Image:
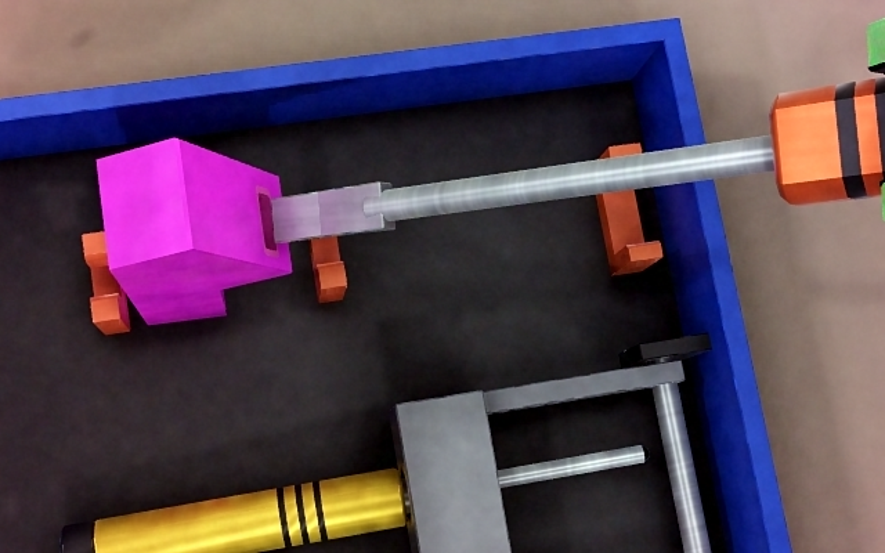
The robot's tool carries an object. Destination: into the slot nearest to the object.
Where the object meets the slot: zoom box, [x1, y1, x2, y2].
[230, 120, 410, 300]
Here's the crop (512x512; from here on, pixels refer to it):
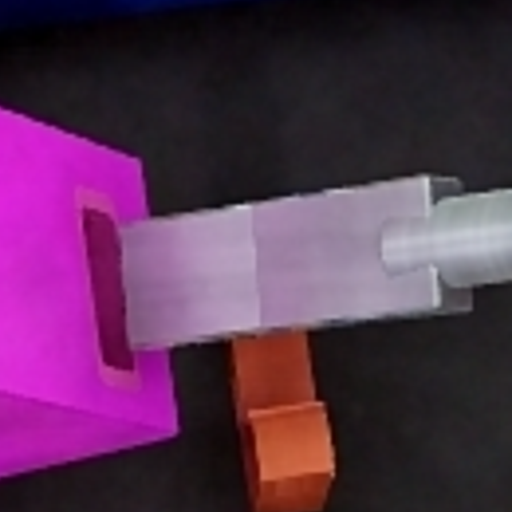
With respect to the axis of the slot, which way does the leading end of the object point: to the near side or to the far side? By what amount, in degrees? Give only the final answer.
far side, 8°
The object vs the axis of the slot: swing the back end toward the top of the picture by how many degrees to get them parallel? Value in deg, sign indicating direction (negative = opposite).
5
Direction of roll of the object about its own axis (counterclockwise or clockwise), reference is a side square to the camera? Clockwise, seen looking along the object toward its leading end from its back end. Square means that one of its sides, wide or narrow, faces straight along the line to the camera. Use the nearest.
clockwise
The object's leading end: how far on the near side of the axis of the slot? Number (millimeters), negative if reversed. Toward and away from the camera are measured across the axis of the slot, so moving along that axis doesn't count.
0.3
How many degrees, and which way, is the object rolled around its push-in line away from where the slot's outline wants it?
5° counterclockwise.
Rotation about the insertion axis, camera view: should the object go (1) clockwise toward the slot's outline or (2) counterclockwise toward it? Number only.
1
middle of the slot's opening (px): (107,289)
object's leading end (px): (127,287)
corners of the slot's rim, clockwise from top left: (79,204), (112,215), (135,373), (102,365)
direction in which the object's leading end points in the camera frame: [-0.89, 0.09, 0.44]
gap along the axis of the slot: 1.6 mm
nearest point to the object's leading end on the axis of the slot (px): (128,284)
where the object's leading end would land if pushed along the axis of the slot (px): (106,292)
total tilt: 10°
